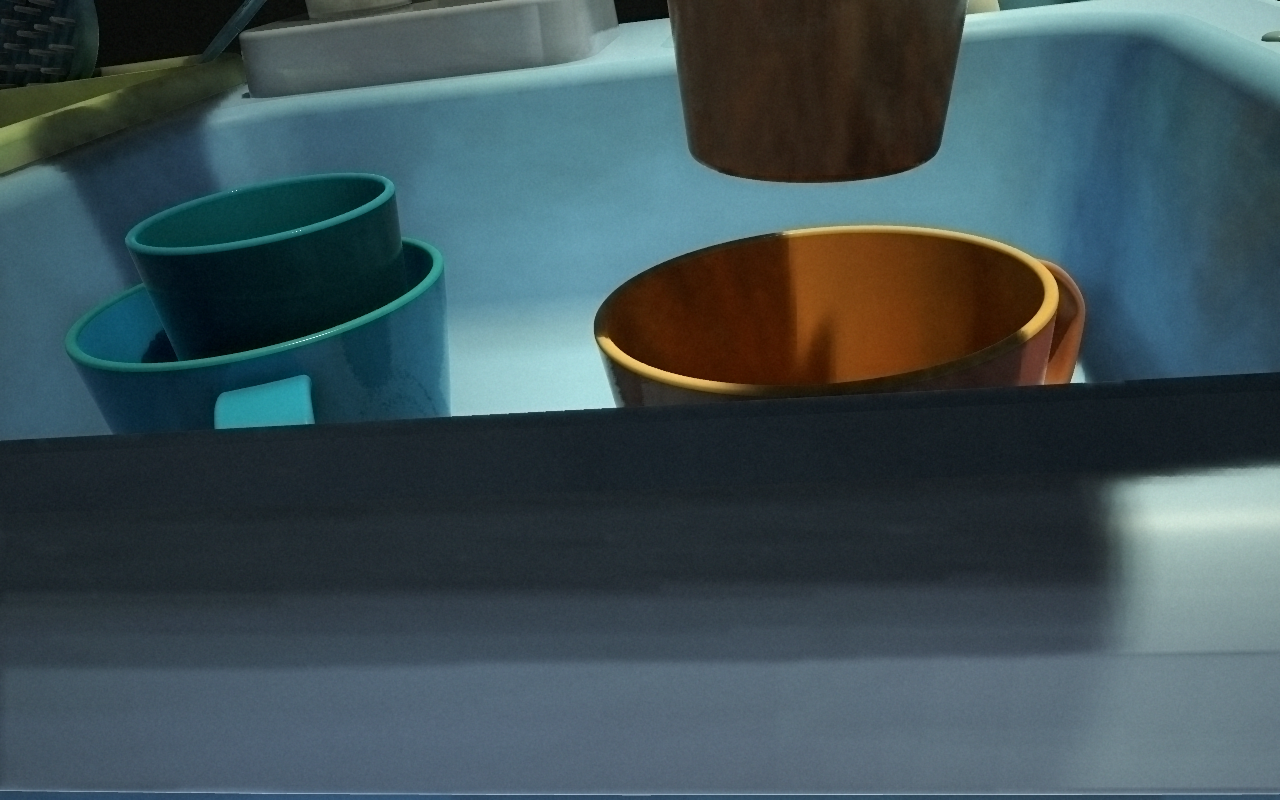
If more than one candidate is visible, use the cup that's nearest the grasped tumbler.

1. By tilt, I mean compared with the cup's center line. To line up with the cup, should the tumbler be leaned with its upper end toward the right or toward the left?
Its upper end should be leaned toward the left.
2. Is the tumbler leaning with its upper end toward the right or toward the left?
Its upper end is leaning toward the right.
